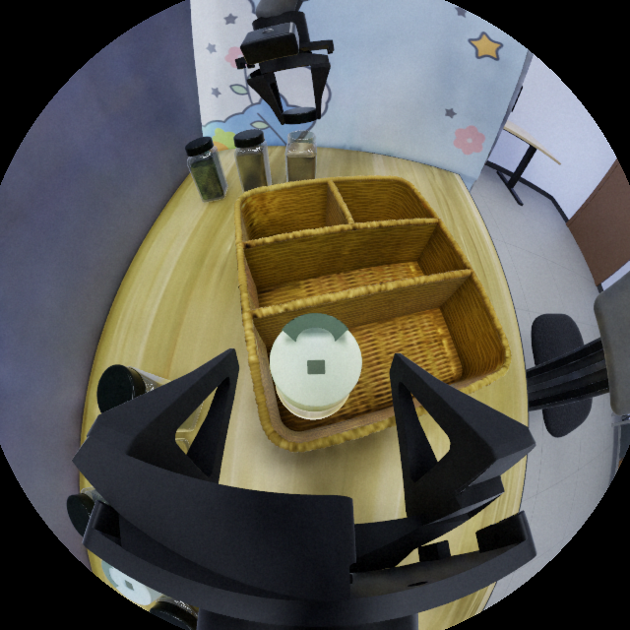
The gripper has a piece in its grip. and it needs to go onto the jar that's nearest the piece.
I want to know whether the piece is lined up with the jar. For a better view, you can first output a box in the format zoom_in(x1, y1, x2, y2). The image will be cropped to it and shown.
zoom_in(260, 90, 360, 190)
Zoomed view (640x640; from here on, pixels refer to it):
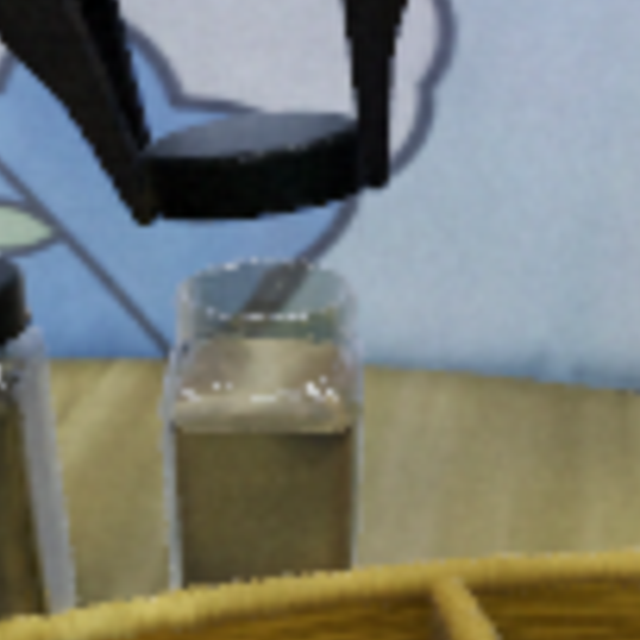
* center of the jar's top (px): (264, 286)
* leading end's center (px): (259, 192)
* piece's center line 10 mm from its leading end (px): (252, 147)
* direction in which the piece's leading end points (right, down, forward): [0.10, 0.46, 0.88]
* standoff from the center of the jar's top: 24.8 mm
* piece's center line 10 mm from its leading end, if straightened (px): (258, 148)
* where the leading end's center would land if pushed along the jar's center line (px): (260, 298)
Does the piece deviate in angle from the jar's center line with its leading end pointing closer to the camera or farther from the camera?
closer
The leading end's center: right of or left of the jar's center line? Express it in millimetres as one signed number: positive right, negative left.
-0.7
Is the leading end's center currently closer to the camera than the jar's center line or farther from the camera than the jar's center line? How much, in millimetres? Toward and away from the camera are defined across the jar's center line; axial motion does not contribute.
Hard to tell from this view: probably between 16.0 mm closer and 0.0 mm. I'd look again from closer, or from another side.
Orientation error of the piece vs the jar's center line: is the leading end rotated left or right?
right
